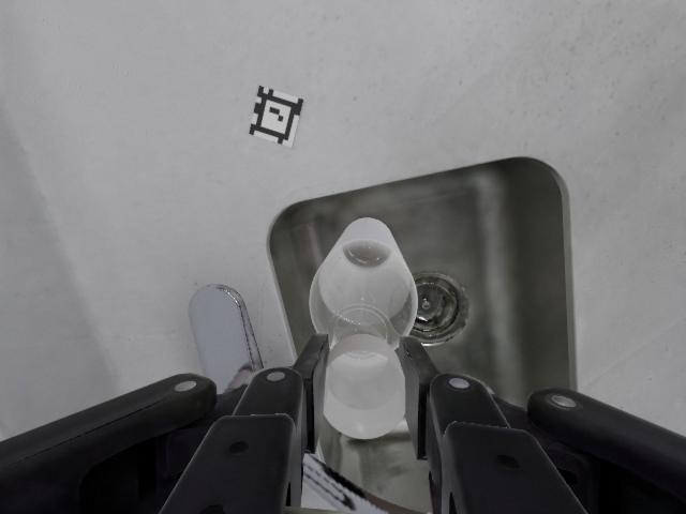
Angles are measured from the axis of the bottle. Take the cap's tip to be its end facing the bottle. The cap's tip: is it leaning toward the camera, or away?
away
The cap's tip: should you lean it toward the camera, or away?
toward
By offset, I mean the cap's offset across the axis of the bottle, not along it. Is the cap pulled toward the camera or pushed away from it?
pulled
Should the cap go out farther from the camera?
Yes
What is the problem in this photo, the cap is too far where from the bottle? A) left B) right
B
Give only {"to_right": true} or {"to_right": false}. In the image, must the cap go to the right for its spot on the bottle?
{"to_right": false}
